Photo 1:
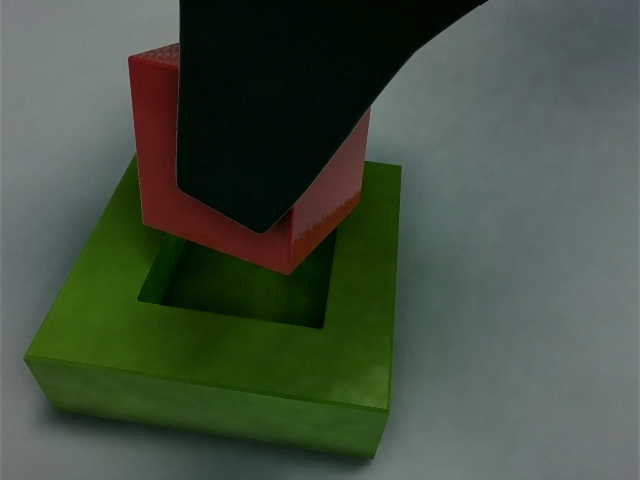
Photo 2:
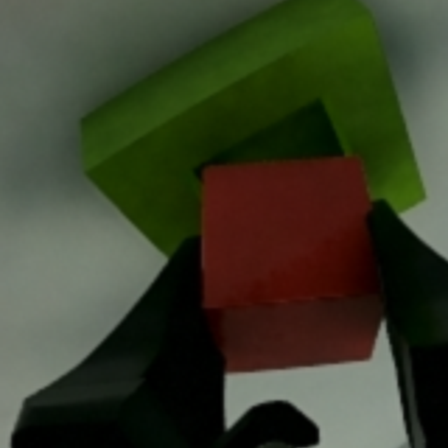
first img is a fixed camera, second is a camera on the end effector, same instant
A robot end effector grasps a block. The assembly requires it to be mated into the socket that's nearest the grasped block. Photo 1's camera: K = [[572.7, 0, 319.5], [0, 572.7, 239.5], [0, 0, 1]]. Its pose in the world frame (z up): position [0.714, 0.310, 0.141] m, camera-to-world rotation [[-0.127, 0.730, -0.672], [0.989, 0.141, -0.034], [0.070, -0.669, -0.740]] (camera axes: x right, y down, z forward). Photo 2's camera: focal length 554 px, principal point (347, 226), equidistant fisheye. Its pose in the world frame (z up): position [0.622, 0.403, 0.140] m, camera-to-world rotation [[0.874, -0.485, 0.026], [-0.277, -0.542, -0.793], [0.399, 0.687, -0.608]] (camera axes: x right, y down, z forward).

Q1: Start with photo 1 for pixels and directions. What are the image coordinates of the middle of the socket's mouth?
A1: (248, 245)

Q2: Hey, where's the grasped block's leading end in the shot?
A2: (257, 213)

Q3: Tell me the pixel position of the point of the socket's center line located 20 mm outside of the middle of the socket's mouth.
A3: (246, 190)

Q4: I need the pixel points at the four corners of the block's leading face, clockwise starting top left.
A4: (141, 225), (234, 167), (360, 203), (288, 277)

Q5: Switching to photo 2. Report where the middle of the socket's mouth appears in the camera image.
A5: (283, 185)

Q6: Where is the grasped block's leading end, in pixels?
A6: (283, 208)

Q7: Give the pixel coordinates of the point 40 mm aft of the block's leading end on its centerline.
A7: (297, 339)

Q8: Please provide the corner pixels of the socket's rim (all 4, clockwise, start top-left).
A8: (179, 176), (327, 93), (369, 193), (248, 260)

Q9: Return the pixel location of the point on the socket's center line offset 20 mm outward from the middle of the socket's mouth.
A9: (307, 232)

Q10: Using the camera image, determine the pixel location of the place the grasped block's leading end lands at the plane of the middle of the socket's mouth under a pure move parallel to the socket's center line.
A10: (272, 185)

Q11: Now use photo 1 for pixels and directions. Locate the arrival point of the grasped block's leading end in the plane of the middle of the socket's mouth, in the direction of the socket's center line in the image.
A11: (258, 239)

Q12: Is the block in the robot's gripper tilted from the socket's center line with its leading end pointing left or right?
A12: left

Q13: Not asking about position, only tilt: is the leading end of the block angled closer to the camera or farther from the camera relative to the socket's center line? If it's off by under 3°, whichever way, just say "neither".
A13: closer

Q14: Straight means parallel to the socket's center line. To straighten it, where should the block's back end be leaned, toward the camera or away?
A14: It should be leaned toward the camera.

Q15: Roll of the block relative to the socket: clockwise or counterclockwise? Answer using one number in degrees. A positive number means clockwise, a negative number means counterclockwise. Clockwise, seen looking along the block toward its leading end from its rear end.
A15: 20

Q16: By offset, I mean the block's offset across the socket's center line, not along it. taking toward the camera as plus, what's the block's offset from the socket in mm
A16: -2.3 mm

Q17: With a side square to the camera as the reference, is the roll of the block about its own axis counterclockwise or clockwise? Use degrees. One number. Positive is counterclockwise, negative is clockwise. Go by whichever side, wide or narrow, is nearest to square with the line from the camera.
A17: -31
